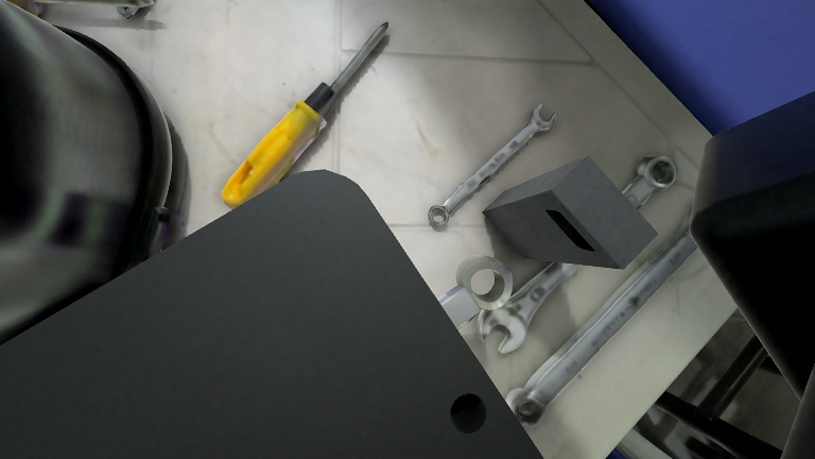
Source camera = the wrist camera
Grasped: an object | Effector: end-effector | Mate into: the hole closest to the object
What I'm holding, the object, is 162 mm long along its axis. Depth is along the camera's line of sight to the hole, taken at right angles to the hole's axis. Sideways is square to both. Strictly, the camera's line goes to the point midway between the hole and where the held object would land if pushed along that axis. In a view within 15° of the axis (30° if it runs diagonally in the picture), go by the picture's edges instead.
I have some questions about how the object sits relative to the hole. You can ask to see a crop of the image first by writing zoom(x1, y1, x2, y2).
zoom(380, 100, 620, 340)
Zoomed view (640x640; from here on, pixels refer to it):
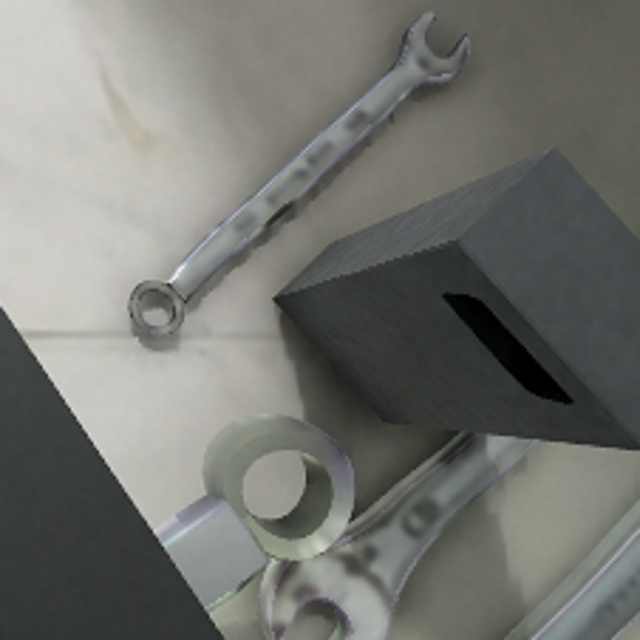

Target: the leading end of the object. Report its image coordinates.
(336, 446)

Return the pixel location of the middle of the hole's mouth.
(504, 347)

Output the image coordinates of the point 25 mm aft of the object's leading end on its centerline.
(211, 533)

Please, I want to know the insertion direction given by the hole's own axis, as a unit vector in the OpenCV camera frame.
[0.73, -0.68, 0.09]

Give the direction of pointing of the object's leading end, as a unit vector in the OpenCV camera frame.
[0.83, -0.56, 0.07]

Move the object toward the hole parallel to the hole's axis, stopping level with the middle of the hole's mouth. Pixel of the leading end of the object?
(469, 315)

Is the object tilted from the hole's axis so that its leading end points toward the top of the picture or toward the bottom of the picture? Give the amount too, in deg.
Down, 9°

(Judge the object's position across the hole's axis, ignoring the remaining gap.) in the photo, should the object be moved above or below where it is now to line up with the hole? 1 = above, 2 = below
2

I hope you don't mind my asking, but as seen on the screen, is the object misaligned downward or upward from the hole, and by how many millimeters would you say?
Upward, 7.4 mm

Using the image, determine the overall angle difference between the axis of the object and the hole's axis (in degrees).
9°
